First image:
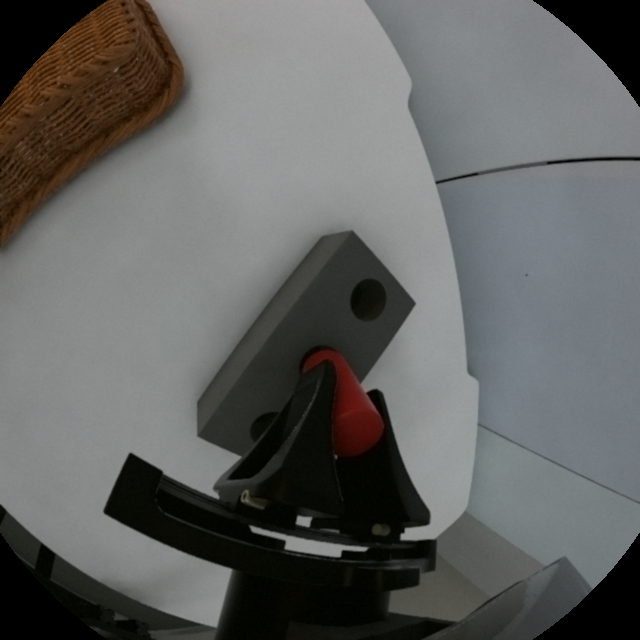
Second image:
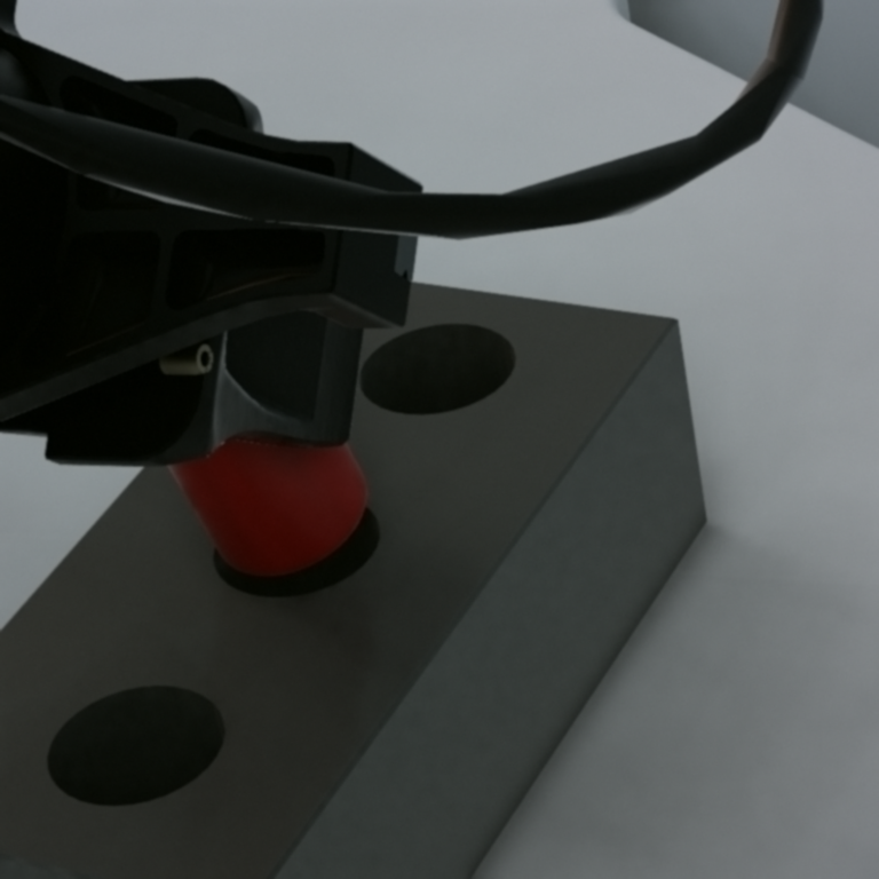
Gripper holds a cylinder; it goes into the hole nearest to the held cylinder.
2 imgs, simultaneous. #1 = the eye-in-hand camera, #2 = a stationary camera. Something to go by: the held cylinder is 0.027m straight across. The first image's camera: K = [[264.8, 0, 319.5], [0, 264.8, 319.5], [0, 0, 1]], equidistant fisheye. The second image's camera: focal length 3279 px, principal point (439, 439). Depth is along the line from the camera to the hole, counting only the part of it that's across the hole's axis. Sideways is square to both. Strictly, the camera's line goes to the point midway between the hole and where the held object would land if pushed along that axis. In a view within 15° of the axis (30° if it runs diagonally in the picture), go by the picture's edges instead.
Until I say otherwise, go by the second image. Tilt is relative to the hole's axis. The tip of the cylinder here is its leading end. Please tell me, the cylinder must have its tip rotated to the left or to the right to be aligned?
To the left.

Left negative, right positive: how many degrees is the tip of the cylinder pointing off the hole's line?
12°

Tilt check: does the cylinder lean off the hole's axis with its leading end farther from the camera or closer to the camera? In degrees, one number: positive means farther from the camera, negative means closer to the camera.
+6

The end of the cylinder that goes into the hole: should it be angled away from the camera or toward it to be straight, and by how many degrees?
Toward the camera, 6°

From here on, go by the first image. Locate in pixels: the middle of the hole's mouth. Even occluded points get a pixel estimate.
(320, 366)

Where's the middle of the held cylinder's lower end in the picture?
(324, 370)

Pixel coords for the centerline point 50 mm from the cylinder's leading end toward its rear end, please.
(347, 421)

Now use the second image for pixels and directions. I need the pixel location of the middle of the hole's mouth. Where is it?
(296, 544)

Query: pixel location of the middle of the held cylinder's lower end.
(293, 517)

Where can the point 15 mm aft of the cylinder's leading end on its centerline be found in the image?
(259, 456)

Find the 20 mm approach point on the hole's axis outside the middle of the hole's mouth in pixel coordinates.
(273, 447)

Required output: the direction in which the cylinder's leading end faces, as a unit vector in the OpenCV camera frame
[0.35, 0.68, 0.65]

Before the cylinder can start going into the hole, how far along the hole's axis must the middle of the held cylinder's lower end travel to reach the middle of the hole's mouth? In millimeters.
5 mm

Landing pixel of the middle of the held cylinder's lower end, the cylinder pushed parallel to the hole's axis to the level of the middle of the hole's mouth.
(299, 543)

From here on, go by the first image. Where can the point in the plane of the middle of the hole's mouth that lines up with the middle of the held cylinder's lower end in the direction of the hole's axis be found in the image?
(321, 366)
